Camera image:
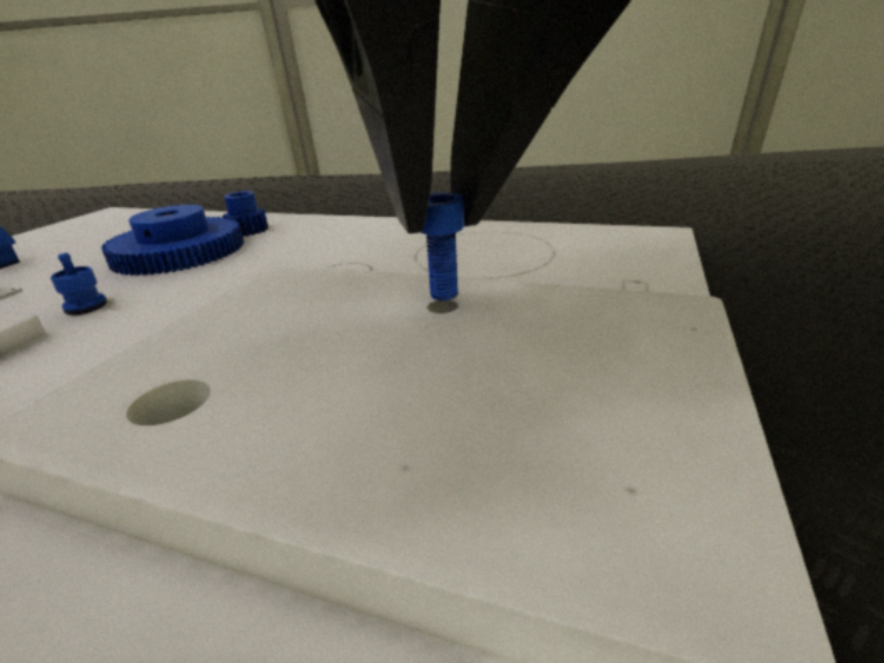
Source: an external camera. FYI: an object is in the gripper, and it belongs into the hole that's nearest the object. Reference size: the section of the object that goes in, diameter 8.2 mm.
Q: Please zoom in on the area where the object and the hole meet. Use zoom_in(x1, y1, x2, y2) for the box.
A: zoom_in(350, 170, 540, 360)
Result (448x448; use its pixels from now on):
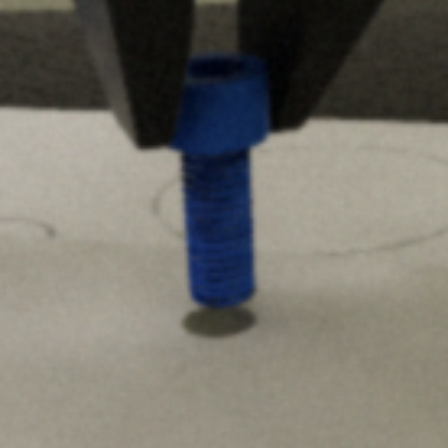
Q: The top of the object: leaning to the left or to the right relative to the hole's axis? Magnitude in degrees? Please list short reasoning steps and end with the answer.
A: Leading end at (222, 292)
20 mm back along its center line: (214, 138)
If it were straight, that would be at (212, 135)
The difference has a component of 2.1 px to the right
At about 8.61 px/mm, that's 2.1 / 8.61 = 0.2 mm
Its top leans asin(0.2 / 20) = 1° that way, so its leading end points to the left
Answer: 1° right
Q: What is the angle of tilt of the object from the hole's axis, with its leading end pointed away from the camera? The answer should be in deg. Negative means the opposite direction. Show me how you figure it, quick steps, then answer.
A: If it were straight, the object would be seen about 66° from end-on
It's seen about 63° from end-on
Its top leans 66 - 63 = 3° nearer to the camera, so its leading end points further from the camera
Answer: 3
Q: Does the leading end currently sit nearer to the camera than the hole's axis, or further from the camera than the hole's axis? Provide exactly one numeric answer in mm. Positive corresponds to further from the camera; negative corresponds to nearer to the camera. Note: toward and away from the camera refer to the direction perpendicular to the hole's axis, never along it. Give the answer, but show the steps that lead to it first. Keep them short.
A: Leading end at (222, 292), hole at (219, 320)
Gap along the axis ≈ 2.7 mm
Pushed straight in, it lands at (223, 311)
Its miss has a component of 8.1 px further from the camera
Scale that way ≈ 3.39 px/mm
Offset = 8.1 / 3.39 = 2.4 mm
Answer: 2.4
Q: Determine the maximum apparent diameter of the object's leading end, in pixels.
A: 66
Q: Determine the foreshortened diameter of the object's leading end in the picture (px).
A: 30
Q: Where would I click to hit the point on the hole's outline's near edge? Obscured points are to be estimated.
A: (220, 336)
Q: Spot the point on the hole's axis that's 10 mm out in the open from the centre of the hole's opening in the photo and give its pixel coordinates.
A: (213, 244)
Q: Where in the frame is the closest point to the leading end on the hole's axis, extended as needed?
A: (217, 300)
